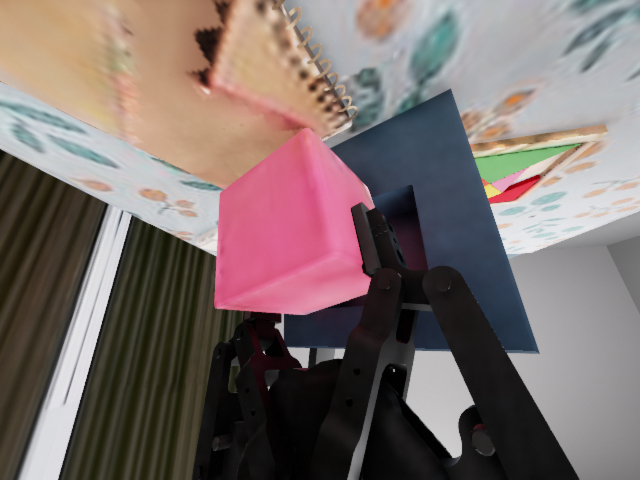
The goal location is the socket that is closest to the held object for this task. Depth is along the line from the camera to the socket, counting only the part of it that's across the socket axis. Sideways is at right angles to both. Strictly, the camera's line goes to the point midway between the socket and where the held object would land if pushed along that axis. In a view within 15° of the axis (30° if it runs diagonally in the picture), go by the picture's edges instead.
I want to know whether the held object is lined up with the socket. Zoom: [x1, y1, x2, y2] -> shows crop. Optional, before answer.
[190, 110, 450, 370]
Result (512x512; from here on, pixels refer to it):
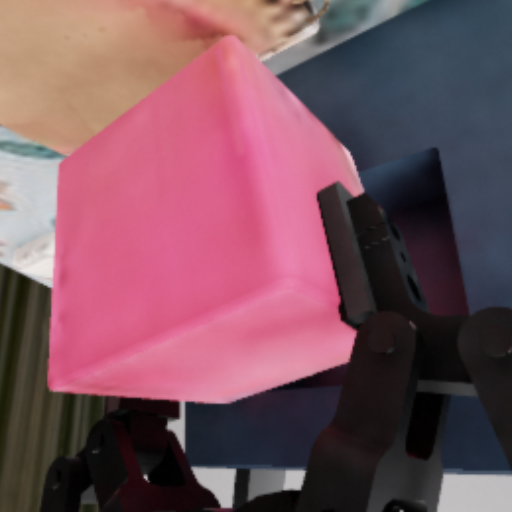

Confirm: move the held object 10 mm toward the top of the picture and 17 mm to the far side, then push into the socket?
No. That move goes the wrong way. Turn the held object 11.8 degrees clockwise, as seen from its tail end. Move the held object 10 mm toward the top of the picture and 17 mm to the near side. Then slide it straight in.
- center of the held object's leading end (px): (288, 277)
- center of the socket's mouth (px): (342, 274)
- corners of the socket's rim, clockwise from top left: (249, 208), (437, 146), (484, 374), (255, 392)
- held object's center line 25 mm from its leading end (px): (248, 256)
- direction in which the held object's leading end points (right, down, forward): [0.56, 0.31, 0.77]
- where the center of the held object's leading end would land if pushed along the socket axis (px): (291, 279)
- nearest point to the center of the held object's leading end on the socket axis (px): (340, 272)
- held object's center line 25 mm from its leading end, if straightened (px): (249, 259)
